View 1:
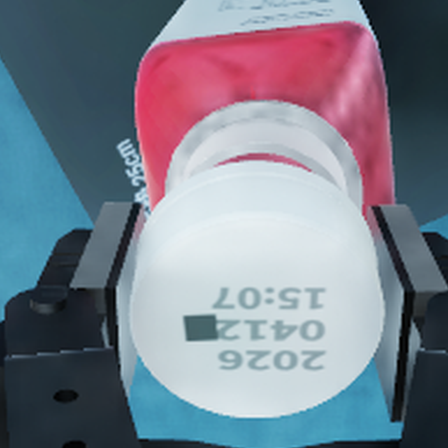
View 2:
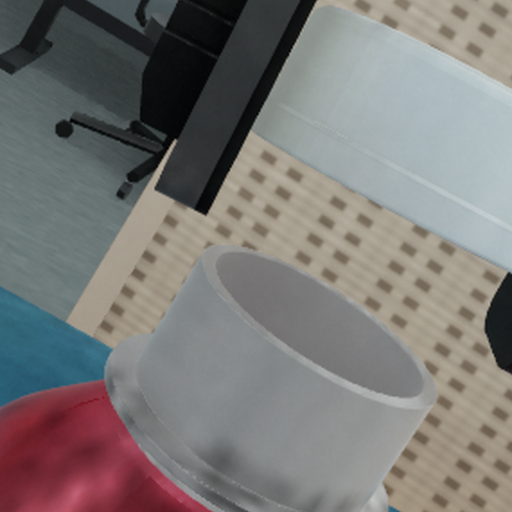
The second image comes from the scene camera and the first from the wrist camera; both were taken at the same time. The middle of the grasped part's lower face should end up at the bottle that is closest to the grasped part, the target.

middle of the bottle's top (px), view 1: [260, 229]
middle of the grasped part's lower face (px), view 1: [255, 266]
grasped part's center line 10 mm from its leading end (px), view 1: [256, 301]
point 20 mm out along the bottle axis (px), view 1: [255, 276]
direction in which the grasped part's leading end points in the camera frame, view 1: [-0.01, -0.48, 0.88]
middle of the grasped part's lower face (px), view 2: [396, 206]
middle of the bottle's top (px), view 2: [322, 320]
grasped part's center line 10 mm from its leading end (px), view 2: [436, 133]
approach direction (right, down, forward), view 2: [-0.53, 0.83, 0.17]
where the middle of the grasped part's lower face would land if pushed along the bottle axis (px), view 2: [322, 321]
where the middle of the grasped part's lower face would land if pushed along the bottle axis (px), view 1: [260, 227]

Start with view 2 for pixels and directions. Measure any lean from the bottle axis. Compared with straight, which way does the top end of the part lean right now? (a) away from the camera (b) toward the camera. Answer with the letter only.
a

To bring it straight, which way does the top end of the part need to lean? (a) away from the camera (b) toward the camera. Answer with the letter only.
b

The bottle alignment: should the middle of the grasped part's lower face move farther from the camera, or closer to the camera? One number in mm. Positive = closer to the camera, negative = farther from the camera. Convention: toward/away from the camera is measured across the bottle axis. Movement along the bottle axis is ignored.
-0.4

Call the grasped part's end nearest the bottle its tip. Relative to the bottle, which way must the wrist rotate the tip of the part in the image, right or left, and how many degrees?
Left, 5 degrees

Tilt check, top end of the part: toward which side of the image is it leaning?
Left

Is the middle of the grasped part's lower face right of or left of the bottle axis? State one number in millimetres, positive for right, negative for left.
0.1
